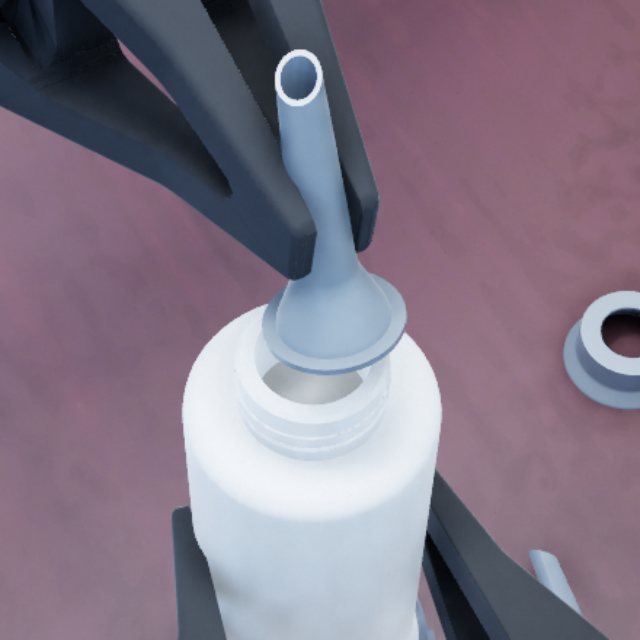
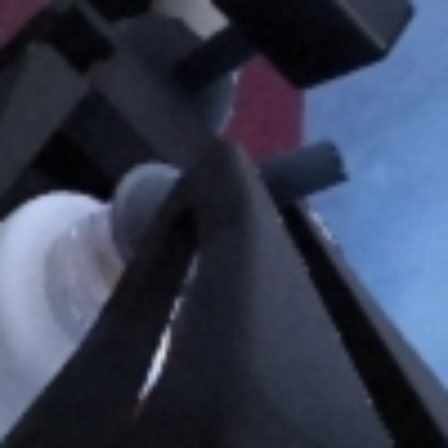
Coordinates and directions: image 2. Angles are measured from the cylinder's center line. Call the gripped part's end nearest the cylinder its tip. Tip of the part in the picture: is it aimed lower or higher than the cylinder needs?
higher
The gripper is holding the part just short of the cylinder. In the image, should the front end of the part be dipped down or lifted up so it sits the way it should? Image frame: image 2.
down
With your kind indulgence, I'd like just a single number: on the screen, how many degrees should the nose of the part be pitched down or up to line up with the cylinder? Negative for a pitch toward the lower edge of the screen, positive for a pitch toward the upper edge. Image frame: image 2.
-8°
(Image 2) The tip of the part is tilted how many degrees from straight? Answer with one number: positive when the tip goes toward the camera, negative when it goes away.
-12°
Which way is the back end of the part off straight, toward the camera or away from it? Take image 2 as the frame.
Toward the camera, by 12°.
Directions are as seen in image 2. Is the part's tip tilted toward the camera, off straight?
No.
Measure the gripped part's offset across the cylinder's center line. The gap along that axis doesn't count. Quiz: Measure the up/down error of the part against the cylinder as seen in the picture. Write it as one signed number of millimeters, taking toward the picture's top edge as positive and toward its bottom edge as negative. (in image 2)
+3 mm
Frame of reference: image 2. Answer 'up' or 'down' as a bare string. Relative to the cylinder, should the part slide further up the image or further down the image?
down
